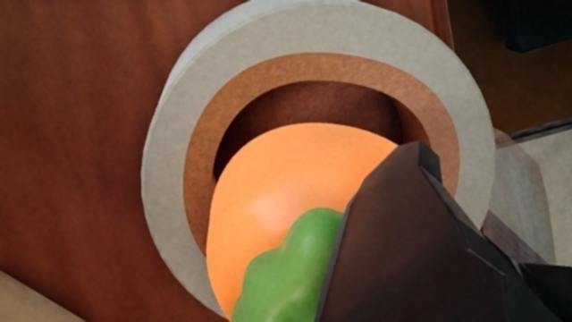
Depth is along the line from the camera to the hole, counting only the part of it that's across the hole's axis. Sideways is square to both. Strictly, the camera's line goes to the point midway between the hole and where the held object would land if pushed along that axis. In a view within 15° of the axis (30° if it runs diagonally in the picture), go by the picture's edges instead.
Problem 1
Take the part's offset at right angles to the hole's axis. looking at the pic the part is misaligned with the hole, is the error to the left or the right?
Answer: to the left

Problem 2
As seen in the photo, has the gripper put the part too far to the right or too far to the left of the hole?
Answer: It has put it too far to the left.

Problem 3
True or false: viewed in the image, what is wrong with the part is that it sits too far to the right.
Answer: False

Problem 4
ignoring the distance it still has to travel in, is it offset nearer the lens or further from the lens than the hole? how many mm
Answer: further from the lens, 2.5 mm

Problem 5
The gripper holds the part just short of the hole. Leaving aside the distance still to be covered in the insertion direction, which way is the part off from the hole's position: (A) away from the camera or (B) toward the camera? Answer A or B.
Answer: A

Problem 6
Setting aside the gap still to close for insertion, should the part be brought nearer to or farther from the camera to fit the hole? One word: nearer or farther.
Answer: nearer

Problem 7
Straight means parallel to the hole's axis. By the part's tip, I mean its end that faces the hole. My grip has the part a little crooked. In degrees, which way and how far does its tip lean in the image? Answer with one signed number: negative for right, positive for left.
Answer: -5.2°

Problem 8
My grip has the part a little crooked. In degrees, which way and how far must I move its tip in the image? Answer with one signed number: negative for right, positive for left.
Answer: 5.2°

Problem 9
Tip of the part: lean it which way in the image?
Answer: Left
